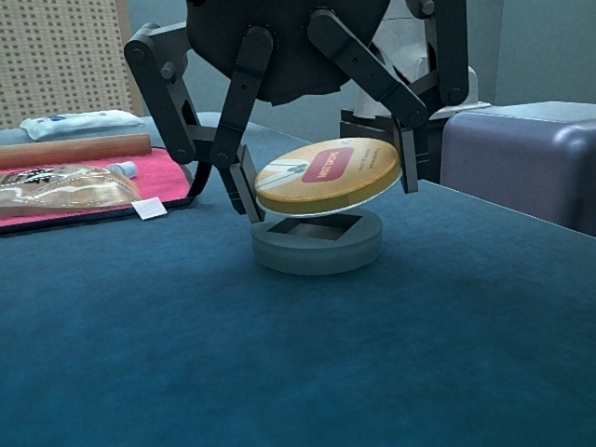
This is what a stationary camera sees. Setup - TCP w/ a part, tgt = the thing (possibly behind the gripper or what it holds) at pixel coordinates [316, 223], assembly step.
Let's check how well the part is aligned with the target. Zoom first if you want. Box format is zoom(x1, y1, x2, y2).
zoom(170, 70, 440, 340)
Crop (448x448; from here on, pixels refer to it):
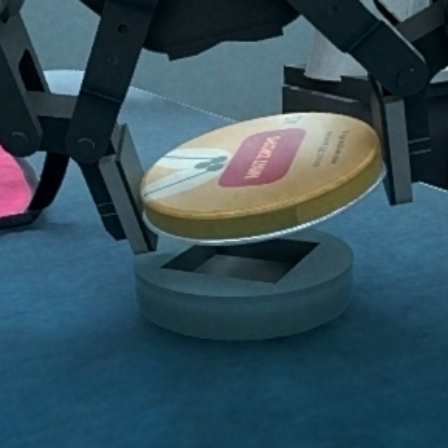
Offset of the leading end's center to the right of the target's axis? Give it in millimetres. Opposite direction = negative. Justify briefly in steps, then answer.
Leading end at (261, 183), target at (242, 254)
Gap along the axis ≈ 26.8 mm
Pushed straight on, it lands at (264, 263)
Its miss has a component of 21.2 px to the right
Scale that way ≈ 3.02 px/mm
Offset = 21.2 / 3.02 = 7.0 mm
=> 7.0
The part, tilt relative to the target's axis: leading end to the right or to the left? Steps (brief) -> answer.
Leading end at (261, 183)
10 mm back along its center line: (255, 154)
If it were straight, that would be at (260, 152)
The difference has a component of 5.8 px to the left
At about 3.24 px/mm, that's 5.8 / 3.24 = 1.8 mm
Its top leans asin(1.8 / 10) = 10° that way, so its leading end points to the right
=> Right
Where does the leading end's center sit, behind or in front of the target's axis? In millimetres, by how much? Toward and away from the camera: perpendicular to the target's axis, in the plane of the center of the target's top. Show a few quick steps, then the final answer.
Leading end at (261, 183), target at (242, 254)
Gap along the axis ≈ 26.8 mm
Pushed straight on, it lands at (264, 263)
Its miss has a component of 9.5 px toward the viewer
Scale that way ≈ 1.02 px/mm
Offset = 9.5 / 1.02 = 9.3 mm
=> 9.3 mm in front
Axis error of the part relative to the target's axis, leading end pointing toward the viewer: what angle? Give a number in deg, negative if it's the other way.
-9
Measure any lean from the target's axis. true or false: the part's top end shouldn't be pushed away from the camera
false
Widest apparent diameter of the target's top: 222 px
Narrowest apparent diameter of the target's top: 74 px
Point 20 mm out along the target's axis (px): (240, 197)
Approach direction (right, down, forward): [0.05, 0.94, 0.33]
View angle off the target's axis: 71°
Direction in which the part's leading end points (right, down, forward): [0.23, 0.86, 0.46]
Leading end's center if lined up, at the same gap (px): (239, 177)
